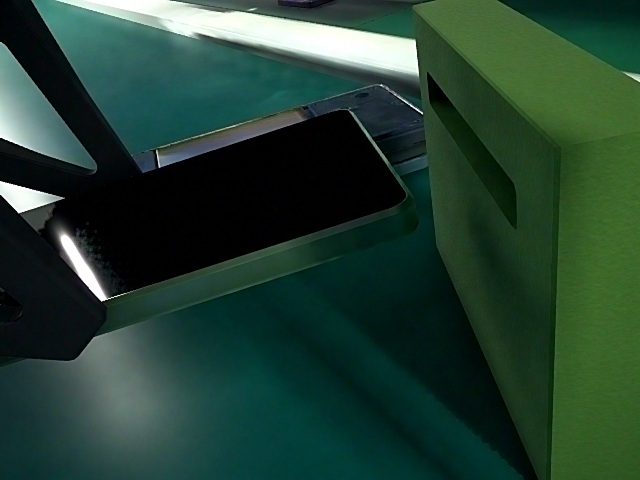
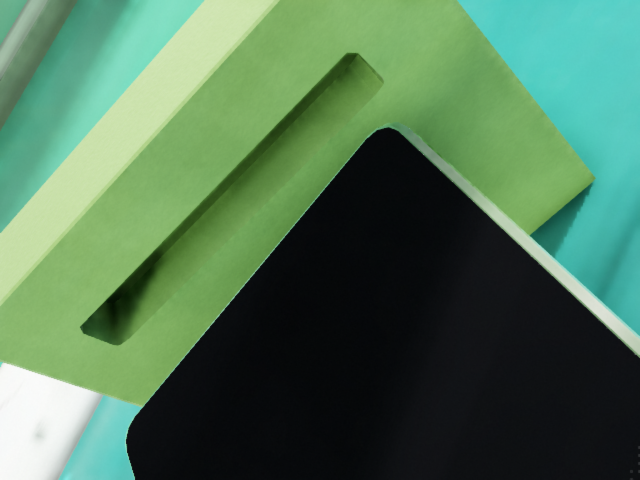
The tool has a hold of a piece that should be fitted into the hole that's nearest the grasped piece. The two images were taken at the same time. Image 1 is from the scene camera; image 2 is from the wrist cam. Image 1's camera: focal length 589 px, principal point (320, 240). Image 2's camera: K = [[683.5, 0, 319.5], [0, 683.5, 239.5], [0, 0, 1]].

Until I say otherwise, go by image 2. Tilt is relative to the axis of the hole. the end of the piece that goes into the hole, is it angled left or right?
left

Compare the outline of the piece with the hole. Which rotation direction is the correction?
Clockwise

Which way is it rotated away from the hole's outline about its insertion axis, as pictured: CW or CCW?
CCW

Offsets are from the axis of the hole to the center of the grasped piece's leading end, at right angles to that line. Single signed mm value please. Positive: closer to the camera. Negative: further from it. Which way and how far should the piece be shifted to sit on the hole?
0.7

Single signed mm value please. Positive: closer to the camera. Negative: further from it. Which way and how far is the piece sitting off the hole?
-0.7

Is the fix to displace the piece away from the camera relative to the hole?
No
